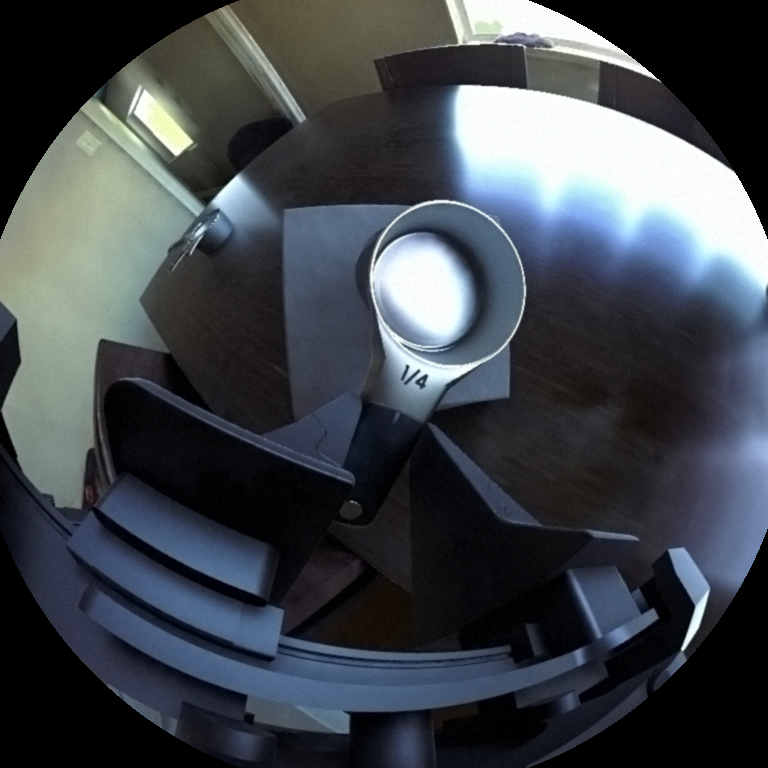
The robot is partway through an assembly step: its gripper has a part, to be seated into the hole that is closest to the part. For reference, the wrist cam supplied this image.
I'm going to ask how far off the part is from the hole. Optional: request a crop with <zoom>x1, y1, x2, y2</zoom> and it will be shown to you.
<zoom>290, 140, 570, 420</zoom>
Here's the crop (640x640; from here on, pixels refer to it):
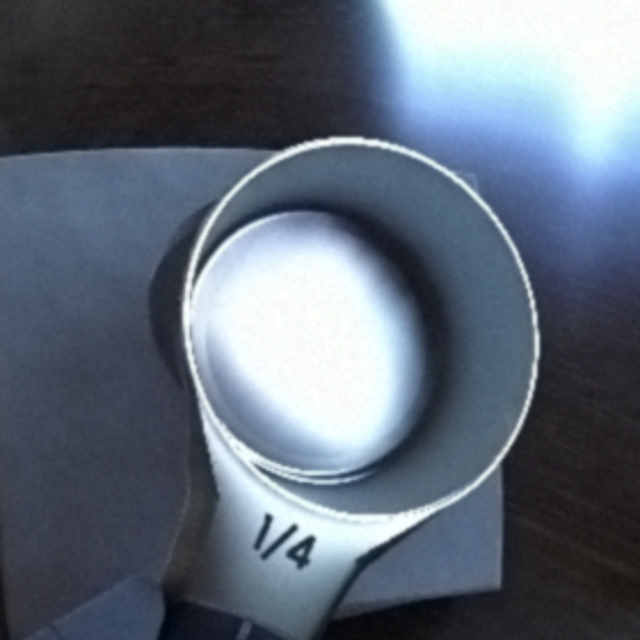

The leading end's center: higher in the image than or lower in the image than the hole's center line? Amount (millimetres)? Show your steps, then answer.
Leading end at [321, 341], hole at [276, 306]
Gap along the axis ≈ 27.8 mm
Pushed straight in, it lands at [280, 361]
Its miss has a component of 54.1 px down in the image
Scale that way ≈ 4.3 px/mm
Offset = 54.1 / 4.3 = 12.6 mm
Answer: lower, 12.6 mm

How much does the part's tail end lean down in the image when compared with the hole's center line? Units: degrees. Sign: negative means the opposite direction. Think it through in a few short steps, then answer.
Leading end at [321, 341]
20 mm back along its center line: [367, 329]
If it were straight, that would be at [363, 320]
The difference has a component of 8.6 px down in the image
At about 6.24 px/mm, that's 8.6 / 6.24 = 1.4 mm
Its tail end leans asin(1.4 / 20) = 4° that way, so its leading end points up in the image
Answer: 4
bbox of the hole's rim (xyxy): [148, 190, 392, 432]
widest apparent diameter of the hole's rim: 251 px
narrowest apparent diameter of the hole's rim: 233 px
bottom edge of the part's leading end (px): [317, 486]
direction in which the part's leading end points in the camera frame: [-0.20, -0.22, 0.95]
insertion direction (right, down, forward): [-0.17, -0.16, 0.97]
